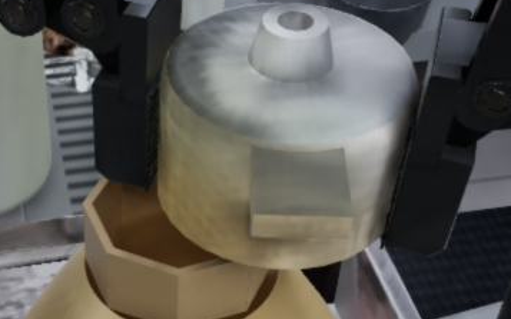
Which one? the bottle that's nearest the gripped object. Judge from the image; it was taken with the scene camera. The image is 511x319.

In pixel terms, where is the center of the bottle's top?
[180, 205]

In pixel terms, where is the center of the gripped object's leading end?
[274, 191]

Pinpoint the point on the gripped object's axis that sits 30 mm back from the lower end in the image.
[294, 24]

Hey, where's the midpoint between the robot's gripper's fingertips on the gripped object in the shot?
[271, 190]

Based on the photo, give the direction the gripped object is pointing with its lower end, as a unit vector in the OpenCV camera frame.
[0.02, 0.73, 0.69]

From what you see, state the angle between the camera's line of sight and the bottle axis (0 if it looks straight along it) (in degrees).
48°

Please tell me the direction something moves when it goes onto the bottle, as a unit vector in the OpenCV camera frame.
[0.03, 0.72, 0.70]

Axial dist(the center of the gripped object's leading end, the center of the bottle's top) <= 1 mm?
no

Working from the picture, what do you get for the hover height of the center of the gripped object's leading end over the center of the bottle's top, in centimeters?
0.41 cm

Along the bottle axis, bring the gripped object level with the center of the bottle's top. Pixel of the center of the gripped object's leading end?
[271, 210]

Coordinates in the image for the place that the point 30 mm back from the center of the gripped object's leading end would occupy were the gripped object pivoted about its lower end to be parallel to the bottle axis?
[293, 26]

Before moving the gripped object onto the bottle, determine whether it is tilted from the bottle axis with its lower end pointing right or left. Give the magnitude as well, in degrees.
0°

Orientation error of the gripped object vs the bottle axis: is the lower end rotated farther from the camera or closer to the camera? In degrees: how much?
closer, 1°
